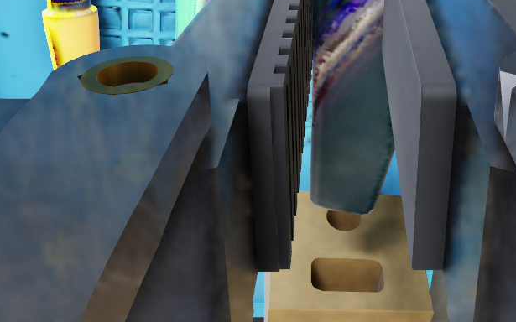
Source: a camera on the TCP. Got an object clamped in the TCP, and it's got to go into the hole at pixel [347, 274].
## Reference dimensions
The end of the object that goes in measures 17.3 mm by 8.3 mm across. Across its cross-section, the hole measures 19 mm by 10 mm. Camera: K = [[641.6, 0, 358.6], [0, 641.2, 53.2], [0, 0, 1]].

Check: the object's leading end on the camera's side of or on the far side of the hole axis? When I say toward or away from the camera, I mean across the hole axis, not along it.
Camera's side
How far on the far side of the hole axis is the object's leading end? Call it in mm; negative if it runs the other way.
-6
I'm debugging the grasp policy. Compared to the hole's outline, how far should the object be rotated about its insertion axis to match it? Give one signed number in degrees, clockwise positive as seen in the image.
-5°
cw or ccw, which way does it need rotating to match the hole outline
ccw
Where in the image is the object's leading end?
(349, 204)
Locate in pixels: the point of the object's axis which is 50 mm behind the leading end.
(349, 11)
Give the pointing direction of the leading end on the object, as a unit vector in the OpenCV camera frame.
[-0.01, 0.82, 0.58]
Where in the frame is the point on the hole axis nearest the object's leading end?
(366, 187)
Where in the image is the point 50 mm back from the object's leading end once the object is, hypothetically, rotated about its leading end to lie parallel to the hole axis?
(387, 15)
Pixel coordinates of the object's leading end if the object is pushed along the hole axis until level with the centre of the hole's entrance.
(332, 292)
